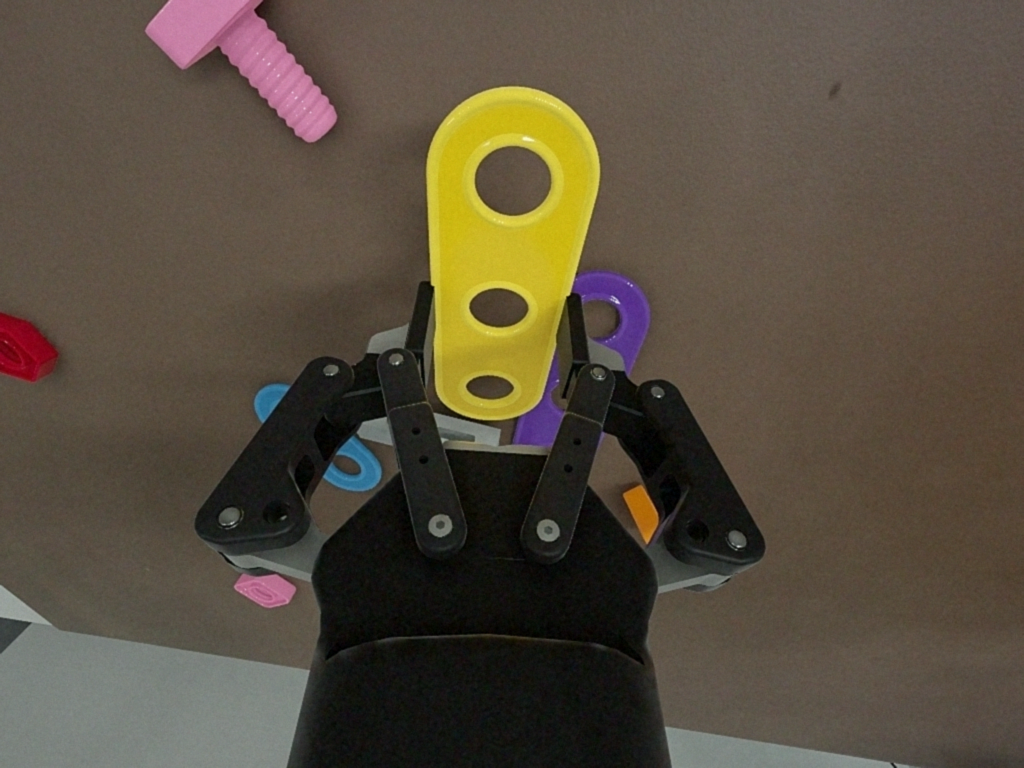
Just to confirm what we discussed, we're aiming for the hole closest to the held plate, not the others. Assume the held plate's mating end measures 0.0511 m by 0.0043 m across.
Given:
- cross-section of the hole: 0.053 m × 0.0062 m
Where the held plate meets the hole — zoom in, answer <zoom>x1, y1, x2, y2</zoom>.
<zoom>330, 120, 830, 620</zoom>
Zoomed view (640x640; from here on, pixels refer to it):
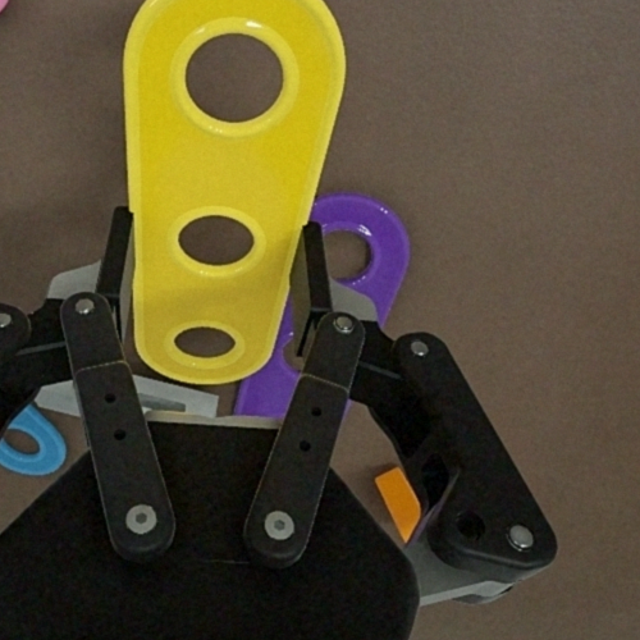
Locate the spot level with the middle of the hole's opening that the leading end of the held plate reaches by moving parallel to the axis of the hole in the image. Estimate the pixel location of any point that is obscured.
(198, 403)
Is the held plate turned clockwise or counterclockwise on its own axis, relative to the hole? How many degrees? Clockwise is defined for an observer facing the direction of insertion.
12° counterclockwise
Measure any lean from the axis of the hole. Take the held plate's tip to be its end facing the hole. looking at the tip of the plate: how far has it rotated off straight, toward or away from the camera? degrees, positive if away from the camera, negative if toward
-12°
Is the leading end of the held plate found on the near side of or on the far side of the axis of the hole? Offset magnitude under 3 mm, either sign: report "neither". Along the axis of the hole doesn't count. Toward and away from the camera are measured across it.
Near side
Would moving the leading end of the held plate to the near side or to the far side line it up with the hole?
Far side
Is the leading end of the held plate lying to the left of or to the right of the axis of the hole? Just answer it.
Right
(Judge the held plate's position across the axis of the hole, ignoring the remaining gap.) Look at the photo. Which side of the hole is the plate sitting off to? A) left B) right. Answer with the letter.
B
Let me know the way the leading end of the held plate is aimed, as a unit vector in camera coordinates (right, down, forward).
[-0.10, 0.60, 0.79]
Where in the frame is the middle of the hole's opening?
(128, 396)
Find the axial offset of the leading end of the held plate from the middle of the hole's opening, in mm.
28.1
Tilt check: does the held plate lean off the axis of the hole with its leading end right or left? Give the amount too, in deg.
3° left
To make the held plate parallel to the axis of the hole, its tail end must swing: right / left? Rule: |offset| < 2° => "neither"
Left
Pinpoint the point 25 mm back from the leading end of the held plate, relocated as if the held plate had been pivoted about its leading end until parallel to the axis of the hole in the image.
(202, 356)
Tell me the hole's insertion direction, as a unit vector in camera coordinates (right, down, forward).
[-0.08, 0.43, 0.90]
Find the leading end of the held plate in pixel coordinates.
(200, 380)
